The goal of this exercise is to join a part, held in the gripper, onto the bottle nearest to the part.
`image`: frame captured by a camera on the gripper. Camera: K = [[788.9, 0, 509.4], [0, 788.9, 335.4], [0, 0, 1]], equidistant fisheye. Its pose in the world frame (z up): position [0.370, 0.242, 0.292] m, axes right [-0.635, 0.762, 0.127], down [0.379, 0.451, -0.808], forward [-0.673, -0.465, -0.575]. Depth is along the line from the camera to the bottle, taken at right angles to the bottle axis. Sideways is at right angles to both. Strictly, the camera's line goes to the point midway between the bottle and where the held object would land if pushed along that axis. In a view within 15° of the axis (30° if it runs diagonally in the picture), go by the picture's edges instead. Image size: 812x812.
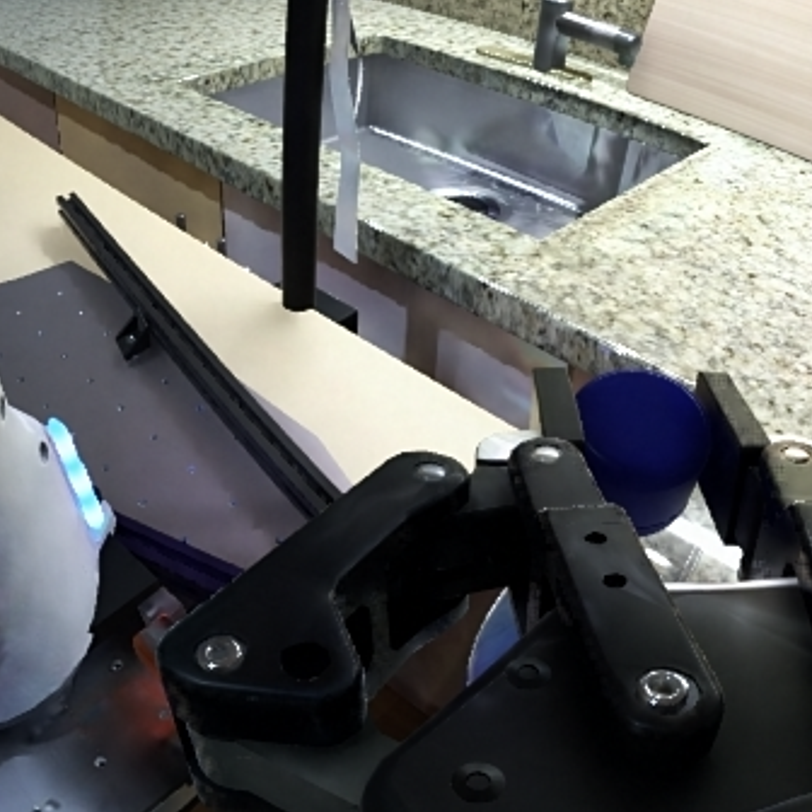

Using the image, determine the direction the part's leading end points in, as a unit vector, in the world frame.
[-0.20, -0.06, -0.98]
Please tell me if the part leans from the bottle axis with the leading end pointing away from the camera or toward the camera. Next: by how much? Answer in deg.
Away, 12°
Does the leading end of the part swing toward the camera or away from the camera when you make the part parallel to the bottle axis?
Toward
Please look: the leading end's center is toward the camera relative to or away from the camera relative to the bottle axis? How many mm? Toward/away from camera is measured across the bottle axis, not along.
Away, 1 mm
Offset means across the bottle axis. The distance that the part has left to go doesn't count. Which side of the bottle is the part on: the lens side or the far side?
the far side
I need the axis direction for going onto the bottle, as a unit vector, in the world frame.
[0.00, 0.00, -1.00]
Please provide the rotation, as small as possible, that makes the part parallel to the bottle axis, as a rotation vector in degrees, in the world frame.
[4, -12, 0]
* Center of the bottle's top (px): [650, 537]
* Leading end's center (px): [624, 479]
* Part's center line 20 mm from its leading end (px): [640, 424]
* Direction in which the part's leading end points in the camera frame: [-0.04, 0.69, 0.73]
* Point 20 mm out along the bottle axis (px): [673, 477]
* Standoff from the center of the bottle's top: 14 mm
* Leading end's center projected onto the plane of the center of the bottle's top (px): [611, 519]
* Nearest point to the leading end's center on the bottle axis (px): [665, 497]
